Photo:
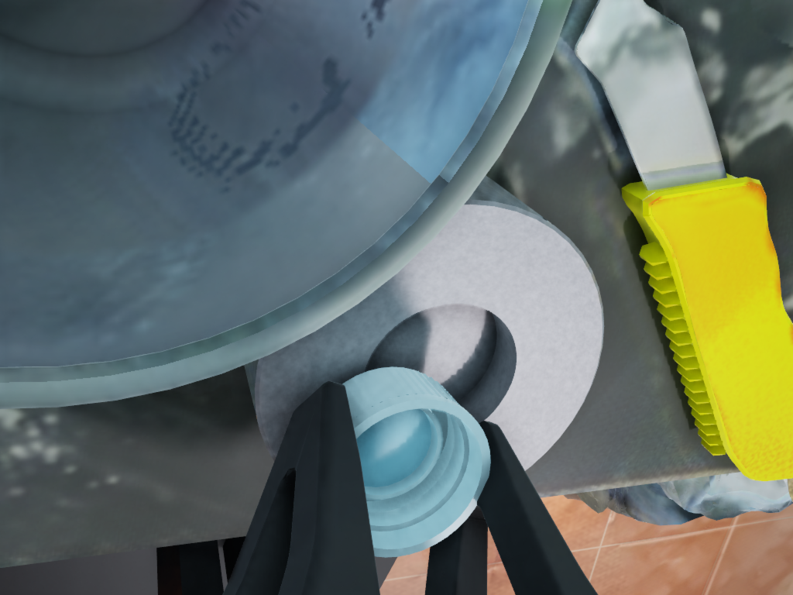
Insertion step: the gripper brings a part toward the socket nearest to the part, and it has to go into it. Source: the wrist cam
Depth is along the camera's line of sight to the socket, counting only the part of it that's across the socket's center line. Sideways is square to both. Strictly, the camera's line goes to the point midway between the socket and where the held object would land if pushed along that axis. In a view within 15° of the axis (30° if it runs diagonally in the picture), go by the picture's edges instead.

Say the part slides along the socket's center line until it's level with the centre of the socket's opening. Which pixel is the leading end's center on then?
[375, 426]
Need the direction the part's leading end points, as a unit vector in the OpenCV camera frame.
[-0.34, -0.32, 0.88]
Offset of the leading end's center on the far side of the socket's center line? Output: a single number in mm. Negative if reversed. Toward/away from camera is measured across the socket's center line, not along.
2.5
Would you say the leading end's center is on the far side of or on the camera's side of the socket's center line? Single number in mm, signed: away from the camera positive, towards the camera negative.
2.5
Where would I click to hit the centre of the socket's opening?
[441, 377]
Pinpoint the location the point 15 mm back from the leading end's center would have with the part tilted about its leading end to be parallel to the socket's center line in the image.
[404, 486]
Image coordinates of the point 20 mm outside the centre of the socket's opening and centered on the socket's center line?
[482, 438]
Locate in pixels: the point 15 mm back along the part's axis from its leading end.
[407, 477]
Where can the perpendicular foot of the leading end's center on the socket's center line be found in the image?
[447, 385]
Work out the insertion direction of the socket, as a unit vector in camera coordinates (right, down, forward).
[-0.30, -0.44, 0.85]
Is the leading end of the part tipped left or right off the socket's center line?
left
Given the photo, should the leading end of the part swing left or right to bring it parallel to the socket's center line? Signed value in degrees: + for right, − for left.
5
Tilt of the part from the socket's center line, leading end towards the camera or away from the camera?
away
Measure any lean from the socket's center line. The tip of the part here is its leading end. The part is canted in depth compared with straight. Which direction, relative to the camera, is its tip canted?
Away from the camera
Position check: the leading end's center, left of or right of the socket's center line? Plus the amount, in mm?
left, 16.0 mm
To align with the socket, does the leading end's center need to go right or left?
right
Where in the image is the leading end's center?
[380, 435]
